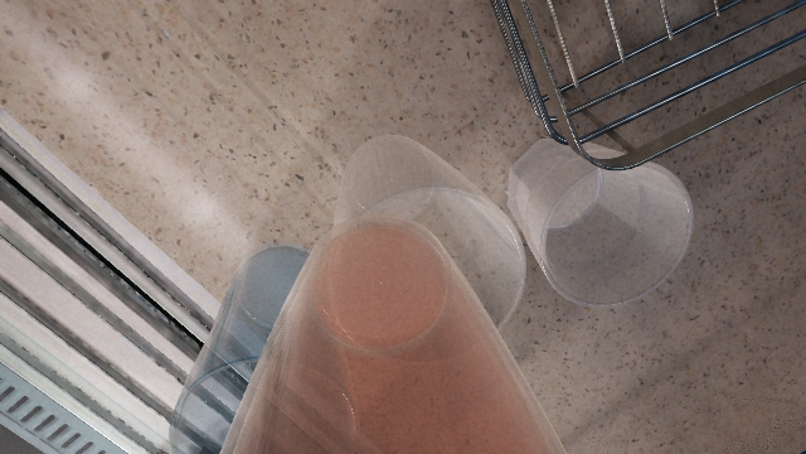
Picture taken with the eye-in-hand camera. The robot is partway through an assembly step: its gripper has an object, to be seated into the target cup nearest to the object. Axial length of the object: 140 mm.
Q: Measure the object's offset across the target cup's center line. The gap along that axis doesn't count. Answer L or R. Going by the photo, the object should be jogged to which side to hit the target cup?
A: R
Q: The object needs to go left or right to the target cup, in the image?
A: Right
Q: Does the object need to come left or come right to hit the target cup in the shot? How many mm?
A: Right, 19.6 mm
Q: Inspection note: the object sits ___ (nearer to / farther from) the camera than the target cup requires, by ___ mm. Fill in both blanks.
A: Nearer to, 10.1 mm
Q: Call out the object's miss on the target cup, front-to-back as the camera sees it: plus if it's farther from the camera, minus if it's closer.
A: -10.1 mm
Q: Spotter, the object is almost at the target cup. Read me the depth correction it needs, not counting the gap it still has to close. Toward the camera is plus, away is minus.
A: -10.1 mm
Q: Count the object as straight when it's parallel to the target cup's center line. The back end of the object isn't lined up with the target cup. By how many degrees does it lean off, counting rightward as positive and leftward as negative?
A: -4°
